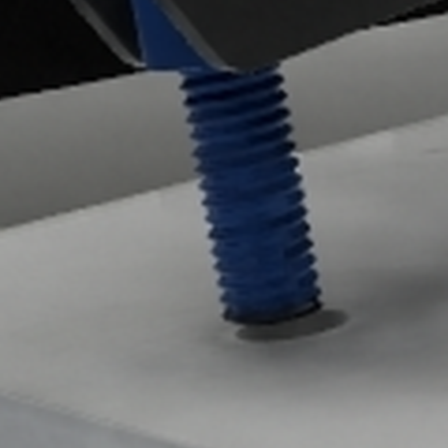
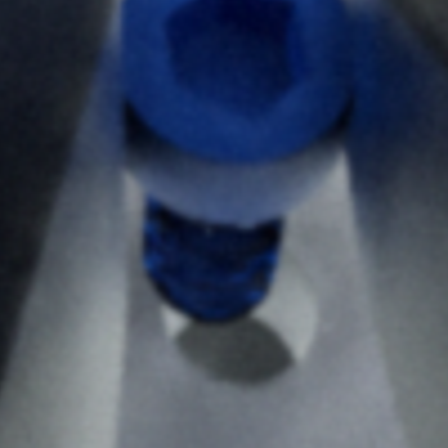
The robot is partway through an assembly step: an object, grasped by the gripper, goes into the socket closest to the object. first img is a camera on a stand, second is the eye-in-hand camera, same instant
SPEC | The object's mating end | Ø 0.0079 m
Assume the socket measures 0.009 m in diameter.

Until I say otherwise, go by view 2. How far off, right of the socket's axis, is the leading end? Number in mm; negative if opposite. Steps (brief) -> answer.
Leading end at [209, 258], socket at [240, 307]
Gap along the axis ≈ 1.7 mm
Pushed straight in, it lands at [208, 269]
Its miss has a component of 36.7 px left
Scale that way ≈ 16.91 px/mm
Offset = 36.7 / 16.91 = 2.2 mm
Answer: -2.2
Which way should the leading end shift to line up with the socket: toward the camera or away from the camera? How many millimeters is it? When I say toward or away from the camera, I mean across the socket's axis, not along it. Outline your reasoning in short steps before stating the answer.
View 2: leading end at [209, 258], socket at [240, 307]
View 1: leading end at [273, 313], socket at [292, 324]
Let g be the gap along the axis, d the offset away from view 2's camera, and s the offset to the right in view 2
s ≈ -2.2 mm
In view 2 it looks 2.4 mm out along the axis: 0.34 g + 0.94 d + 0.02 s = 2.4
In view 1 it looks 1.1 mm out along the axis: 0.97 g - 0.06 d + 0.22 s = 1.1
Solving: g = 1.8 mm, d = 2.0 mm
Answer: toward, 2.0 mm
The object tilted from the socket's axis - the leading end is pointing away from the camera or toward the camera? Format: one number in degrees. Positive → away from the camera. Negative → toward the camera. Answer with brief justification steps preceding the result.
If it were straight, the object would be seen about 21° from end-on
It's seen about 21° from end-on
Its top leans 21 - 21 = 0°
Answer: 0
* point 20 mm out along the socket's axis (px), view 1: [250, 72]
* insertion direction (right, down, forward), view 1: [0.15, 0.96, 0.25]
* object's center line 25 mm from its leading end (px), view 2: [231, 71]
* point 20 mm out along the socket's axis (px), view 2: [260, 173]
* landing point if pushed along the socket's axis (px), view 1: [277, 334]
